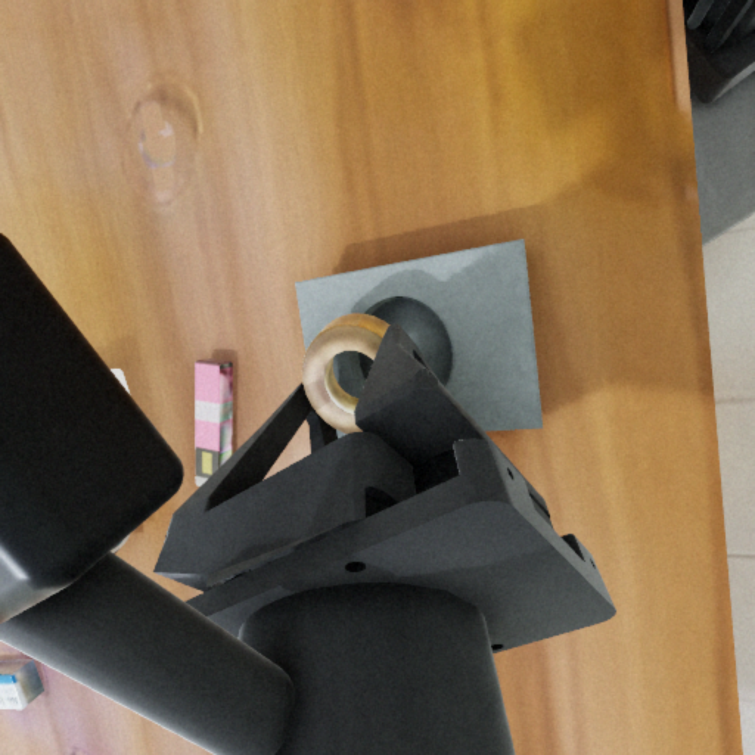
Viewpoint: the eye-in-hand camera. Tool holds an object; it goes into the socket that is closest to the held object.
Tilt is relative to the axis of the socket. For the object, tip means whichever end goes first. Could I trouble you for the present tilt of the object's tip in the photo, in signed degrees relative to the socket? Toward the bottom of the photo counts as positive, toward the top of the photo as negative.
-15°
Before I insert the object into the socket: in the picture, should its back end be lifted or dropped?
Lifted
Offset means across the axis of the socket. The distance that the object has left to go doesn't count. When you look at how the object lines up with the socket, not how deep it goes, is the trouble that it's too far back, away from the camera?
Yes
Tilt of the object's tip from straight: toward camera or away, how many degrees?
Away, 3°
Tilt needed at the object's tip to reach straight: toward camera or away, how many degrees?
Toward, 3°
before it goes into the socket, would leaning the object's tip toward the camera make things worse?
no
